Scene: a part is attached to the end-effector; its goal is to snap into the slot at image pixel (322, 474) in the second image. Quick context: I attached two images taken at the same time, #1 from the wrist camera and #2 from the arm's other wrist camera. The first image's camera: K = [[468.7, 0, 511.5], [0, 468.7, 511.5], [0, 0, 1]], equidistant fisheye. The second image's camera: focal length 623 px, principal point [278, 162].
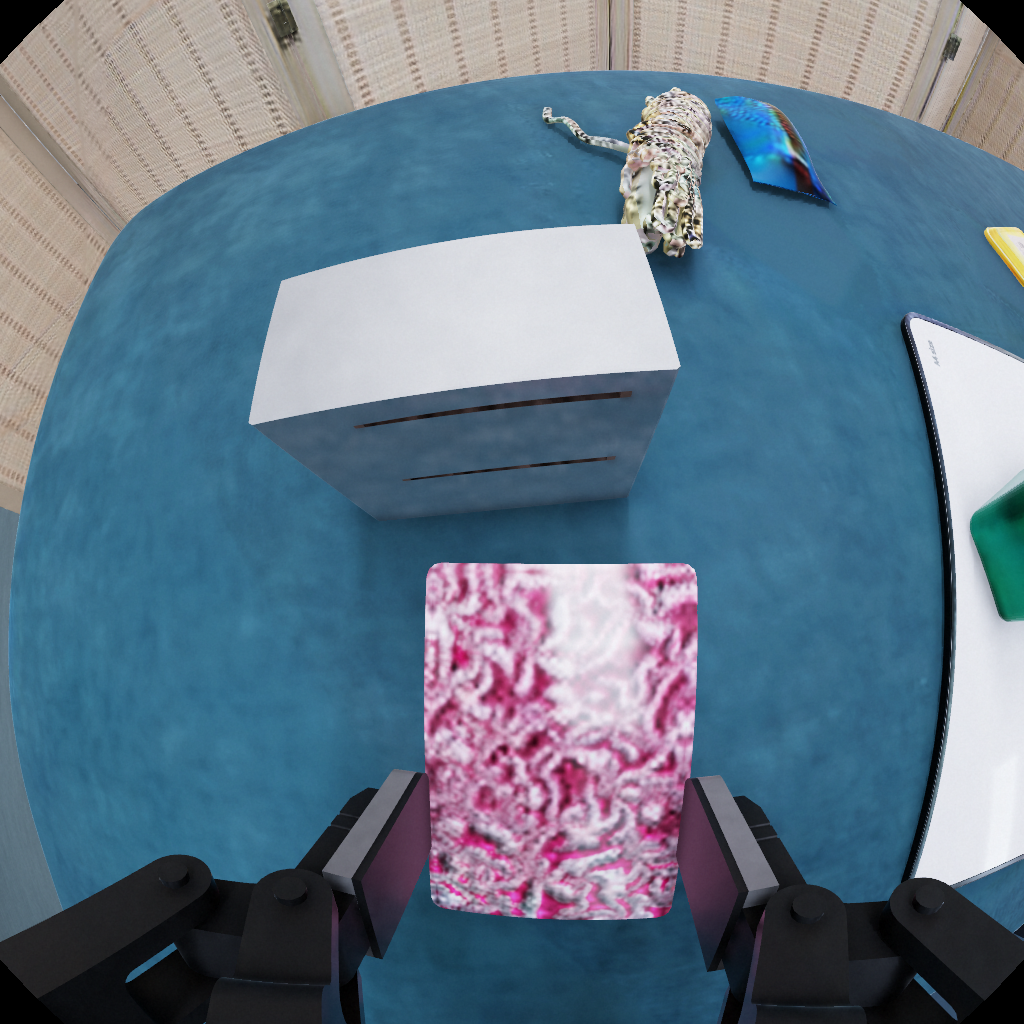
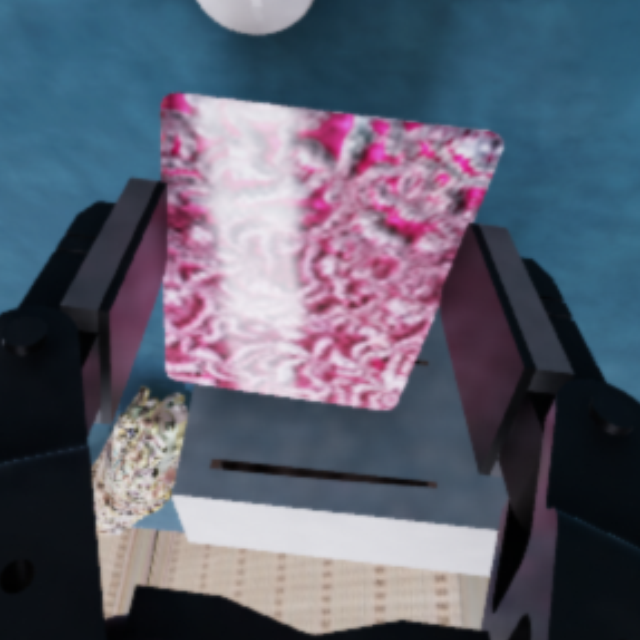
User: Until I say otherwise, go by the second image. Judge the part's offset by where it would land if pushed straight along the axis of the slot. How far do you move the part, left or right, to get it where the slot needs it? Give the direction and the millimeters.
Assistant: 12.4 mm right
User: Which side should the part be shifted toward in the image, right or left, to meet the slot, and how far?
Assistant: Right, 12.4 mm
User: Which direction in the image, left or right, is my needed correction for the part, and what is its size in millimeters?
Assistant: Right, 12.4 mm
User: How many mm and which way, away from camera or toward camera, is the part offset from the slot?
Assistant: 6.2 mm away from the camera.
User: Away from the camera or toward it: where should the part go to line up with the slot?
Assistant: Toward it
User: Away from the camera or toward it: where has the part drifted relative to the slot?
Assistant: Away from it
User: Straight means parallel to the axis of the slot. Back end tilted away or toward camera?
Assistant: away
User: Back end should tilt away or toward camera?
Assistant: toward
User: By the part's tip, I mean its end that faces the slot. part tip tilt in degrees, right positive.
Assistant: -6
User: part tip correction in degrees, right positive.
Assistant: 6
